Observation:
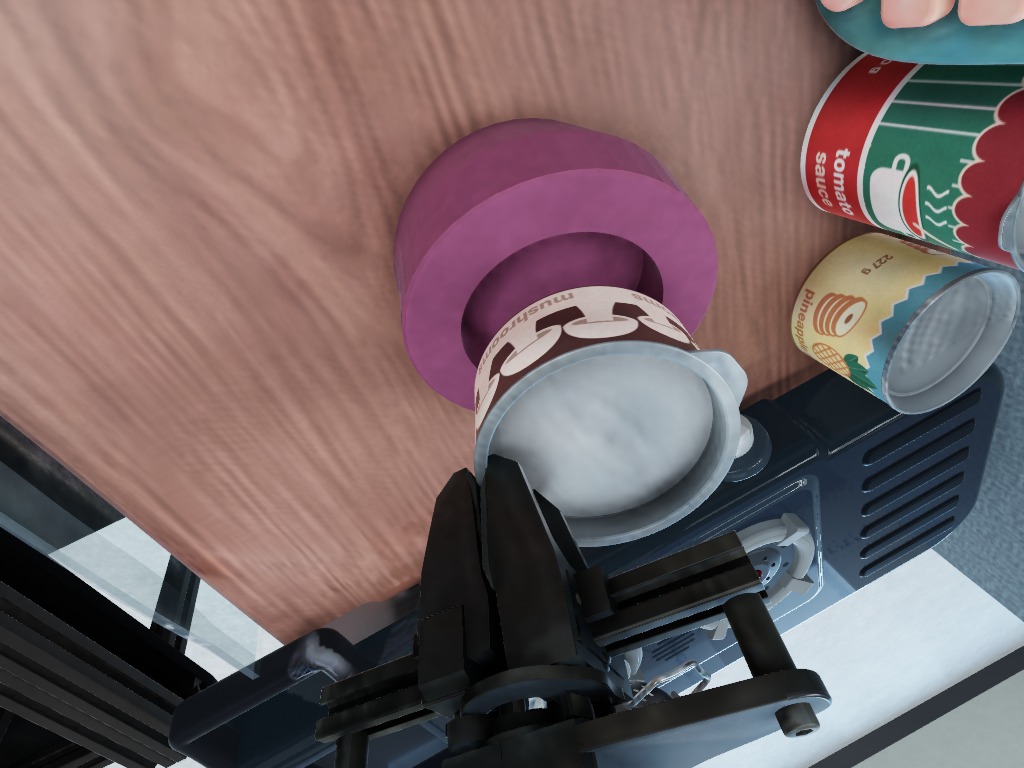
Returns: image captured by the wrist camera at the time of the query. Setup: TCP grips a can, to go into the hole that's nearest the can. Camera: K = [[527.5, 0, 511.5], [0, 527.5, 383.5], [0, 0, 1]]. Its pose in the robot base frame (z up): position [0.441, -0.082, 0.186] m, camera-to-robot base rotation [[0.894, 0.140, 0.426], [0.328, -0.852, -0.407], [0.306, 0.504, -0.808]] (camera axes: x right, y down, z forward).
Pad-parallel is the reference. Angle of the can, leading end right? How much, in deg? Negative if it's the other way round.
-1
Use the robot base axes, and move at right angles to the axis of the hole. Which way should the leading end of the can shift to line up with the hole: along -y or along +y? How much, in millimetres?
+y, 1 mm
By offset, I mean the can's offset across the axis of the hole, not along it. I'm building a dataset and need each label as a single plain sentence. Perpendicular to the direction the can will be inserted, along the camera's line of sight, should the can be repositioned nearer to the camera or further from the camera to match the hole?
It should be repositioned nearer to the camera.
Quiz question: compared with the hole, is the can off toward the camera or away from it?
Away from it
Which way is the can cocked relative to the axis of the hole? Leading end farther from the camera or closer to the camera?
Farther
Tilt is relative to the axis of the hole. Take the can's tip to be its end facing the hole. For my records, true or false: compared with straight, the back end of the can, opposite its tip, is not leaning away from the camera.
True
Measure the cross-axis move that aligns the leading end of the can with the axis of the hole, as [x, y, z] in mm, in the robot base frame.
[-0.4, 1.5, 0.5]
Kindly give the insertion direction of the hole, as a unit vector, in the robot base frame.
[0.00, 0.32, -0.95]
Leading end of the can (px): (584, 386)
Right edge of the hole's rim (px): (663, 284)
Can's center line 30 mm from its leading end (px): (607, 453)
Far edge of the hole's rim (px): (585, 381)
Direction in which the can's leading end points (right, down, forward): [-0.08, -0.56, 0.83]
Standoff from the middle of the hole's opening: 27 mm
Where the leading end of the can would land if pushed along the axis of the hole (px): (562, 325)
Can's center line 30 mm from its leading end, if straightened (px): (615, 472)
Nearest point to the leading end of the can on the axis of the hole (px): (586, 383)
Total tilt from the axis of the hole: 16 degrees
